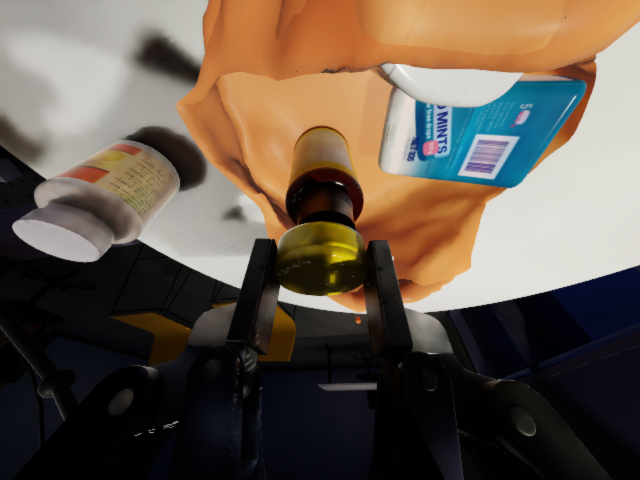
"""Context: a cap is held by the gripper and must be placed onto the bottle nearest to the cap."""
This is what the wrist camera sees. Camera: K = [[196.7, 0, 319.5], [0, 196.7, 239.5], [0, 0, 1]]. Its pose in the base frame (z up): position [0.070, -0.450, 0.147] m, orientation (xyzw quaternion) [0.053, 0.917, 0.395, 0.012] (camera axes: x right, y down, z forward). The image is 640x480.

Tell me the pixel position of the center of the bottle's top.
[326, 234]
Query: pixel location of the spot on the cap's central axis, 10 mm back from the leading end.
[321, 269]
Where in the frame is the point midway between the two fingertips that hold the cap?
[322, 251]
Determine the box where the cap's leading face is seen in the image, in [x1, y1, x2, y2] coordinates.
[277, 221, 364, 270]
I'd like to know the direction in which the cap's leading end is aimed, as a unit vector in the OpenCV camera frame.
[-0.01, -0.80, 0.60]
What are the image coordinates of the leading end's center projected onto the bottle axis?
[327, 258]
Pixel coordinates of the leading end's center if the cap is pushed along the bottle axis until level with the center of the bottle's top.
[320, 225]
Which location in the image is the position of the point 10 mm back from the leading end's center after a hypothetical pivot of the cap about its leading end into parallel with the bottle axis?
[321, 267]
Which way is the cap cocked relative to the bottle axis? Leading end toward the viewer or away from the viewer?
Toward
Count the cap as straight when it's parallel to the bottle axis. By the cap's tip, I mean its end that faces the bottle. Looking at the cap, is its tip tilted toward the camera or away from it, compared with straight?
toward
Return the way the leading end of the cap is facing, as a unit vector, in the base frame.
[-0.02, -0.12, -0.99]
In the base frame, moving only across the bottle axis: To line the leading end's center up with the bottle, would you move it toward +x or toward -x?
-x
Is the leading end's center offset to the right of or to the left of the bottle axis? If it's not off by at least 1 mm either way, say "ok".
Left
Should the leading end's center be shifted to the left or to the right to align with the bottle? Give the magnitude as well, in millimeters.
2.9 mm right
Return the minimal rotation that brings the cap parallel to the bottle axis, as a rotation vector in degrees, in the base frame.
[7, -1, 0]
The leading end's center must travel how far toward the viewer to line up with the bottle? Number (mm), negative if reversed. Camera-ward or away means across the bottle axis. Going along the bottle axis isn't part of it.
-6.7
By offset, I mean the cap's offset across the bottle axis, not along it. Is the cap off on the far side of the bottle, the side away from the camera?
No
